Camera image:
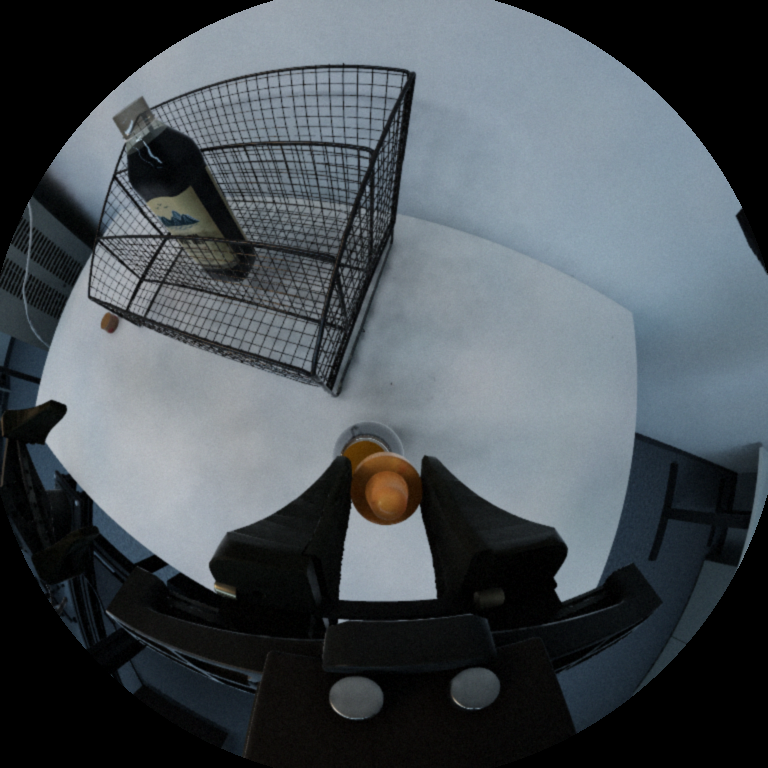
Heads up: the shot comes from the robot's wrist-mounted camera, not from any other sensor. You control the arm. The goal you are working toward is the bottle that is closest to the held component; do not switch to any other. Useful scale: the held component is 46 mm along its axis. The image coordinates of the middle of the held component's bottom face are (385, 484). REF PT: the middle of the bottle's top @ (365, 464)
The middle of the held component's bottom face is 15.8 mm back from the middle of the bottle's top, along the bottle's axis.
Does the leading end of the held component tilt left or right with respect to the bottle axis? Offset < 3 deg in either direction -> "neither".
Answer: neither
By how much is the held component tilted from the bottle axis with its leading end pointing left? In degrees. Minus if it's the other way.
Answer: -1
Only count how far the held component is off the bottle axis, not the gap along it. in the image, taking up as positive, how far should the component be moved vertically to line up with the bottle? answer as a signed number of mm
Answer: +8.1 mm
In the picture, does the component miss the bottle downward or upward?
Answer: It misses downward in the picture.
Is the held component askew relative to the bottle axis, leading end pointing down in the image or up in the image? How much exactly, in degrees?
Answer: Down, 1 deg
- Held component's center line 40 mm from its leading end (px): (388, 502)
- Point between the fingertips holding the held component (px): (386, 474)
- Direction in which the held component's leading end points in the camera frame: [-0.02, 0.21, 0.98]
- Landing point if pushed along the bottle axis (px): (384, 479)
